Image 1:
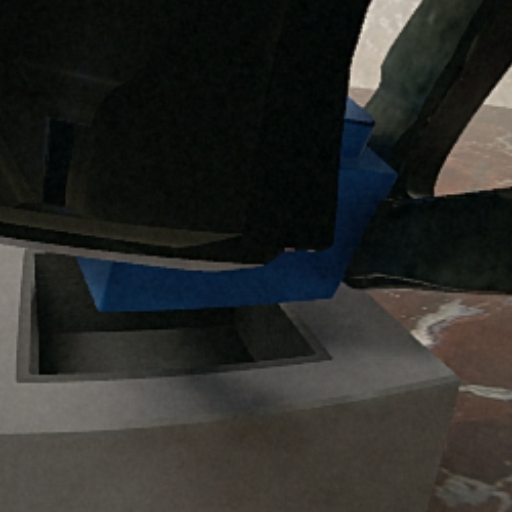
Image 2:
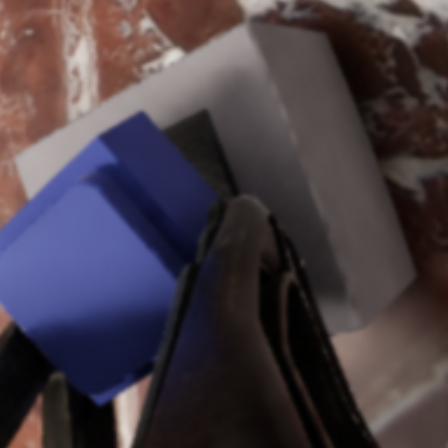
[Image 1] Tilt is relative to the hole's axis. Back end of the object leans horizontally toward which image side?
Right
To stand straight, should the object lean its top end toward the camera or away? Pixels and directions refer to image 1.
away
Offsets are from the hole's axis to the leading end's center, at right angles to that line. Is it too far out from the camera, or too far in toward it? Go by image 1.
Too far out from the camera, 1.5 mm.
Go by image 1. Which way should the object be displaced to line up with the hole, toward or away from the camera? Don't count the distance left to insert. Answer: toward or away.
toward
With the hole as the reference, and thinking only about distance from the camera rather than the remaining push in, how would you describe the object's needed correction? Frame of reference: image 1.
Closer to the camera
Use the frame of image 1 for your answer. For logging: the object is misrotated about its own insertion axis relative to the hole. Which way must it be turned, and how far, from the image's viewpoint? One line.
clockwise 14.6 degrees
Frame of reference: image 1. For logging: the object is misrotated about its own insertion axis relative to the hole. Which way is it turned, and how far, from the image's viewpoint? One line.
counterclockwise 14.6 degrees
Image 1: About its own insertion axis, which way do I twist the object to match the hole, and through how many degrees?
Clockwise, through 14.6 degrees.
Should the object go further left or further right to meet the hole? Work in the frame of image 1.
left
